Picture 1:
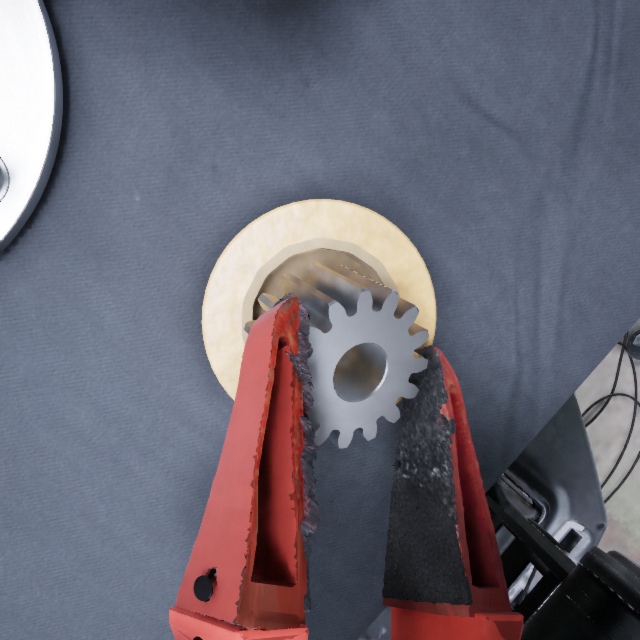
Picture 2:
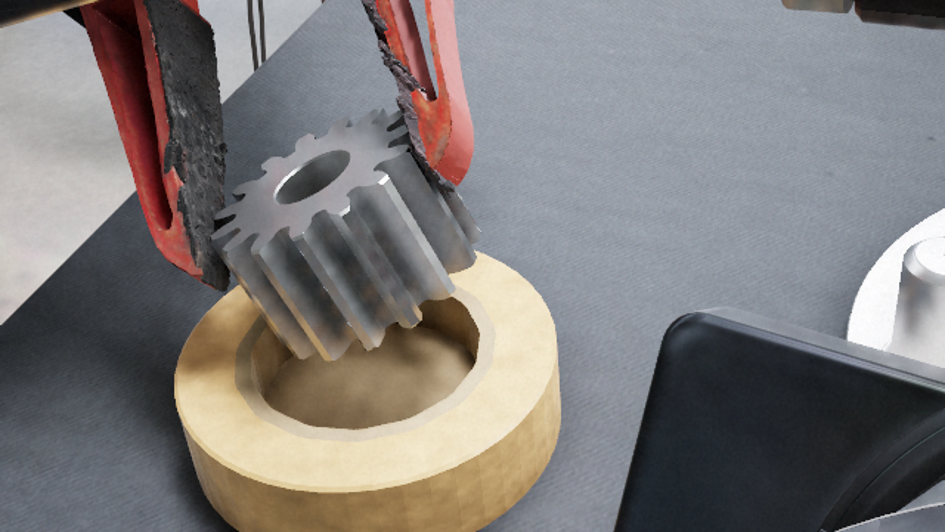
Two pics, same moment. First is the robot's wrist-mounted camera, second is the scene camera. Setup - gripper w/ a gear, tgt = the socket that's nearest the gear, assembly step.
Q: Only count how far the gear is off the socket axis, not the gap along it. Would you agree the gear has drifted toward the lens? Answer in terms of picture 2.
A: No

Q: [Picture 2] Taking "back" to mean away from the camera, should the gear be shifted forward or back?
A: forward

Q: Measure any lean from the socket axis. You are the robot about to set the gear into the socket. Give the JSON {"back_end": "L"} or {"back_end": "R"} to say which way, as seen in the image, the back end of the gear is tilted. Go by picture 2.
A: {"back_end": "L"}

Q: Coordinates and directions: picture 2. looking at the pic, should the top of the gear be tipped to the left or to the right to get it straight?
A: right

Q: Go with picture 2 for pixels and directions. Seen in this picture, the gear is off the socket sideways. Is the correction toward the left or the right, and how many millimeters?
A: Toward the left, 4.9 mm

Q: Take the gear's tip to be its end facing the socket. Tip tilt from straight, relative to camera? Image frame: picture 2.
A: 8.9° toward the camera.

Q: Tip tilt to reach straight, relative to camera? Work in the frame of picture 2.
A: 8.9° away from the camera.
